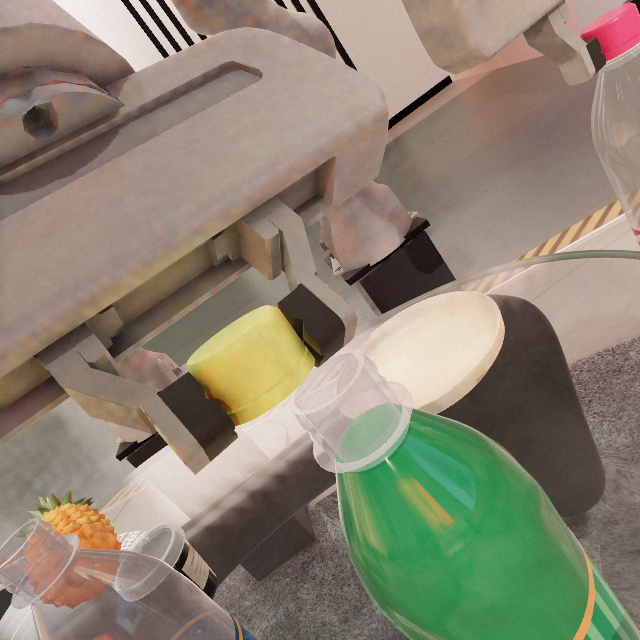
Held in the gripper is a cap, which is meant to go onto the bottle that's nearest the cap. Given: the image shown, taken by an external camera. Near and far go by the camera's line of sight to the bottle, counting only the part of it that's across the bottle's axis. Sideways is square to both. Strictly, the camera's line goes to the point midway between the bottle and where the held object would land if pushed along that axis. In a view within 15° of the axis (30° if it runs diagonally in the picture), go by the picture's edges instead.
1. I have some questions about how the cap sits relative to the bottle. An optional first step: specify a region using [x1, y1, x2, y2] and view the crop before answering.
[150, 280, 410, 540]
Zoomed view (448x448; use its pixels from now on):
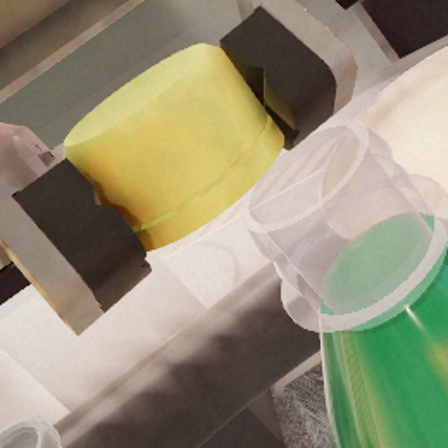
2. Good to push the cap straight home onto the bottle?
Not yet. Tilt the cap's upper end 5° left and 6° to the near side, pivoting on its bottom. Move the cap 14 mm right and 7 mm to the near side. Then push it straight on.
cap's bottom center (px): (204, 188)
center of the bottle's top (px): (303, 173)
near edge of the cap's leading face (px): (221, 213)
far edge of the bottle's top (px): (279, 150)
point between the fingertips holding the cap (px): (229, 201)
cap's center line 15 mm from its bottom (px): (151, 114)
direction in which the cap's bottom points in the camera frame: [0.54, 0.81, 0.24]
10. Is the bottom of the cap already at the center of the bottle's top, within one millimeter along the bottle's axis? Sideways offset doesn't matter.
no
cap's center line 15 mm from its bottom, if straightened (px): (146, 121)
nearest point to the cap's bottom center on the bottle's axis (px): (280, 145)
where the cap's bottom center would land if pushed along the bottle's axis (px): (227, 214)
